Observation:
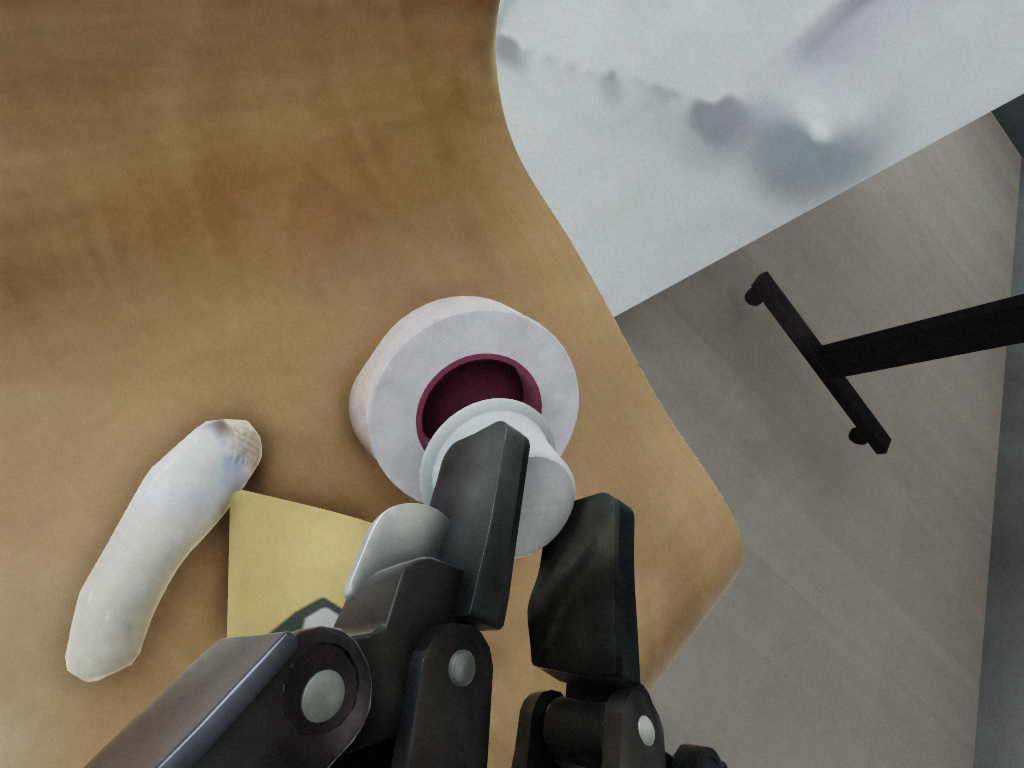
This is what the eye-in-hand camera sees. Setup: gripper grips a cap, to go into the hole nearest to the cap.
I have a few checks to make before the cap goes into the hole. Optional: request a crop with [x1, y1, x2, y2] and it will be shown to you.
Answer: [310, 270, 590, 550]
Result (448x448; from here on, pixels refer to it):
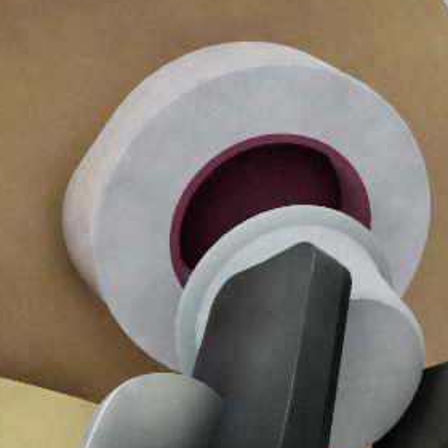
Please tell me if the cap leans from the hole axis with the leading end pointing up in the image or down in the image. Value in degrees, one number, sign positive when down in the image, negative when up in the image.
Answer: 3
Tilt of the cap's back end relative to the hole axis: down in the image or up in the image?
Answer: Up
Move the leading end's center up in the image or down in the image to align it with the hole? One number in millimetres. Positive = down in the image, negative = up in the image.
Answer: 0
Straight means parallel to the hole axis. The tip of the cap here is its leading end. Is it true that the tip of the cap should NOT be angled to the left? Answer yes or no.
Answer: yes
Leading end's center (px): [289, 315]
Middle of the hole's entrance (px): [274, 234]
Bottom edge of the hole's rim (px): [276, 319]
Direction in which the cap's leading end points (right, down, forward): [-0.40, -0.26, 0.88]
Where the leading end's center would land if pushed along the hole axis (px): [243, 239]
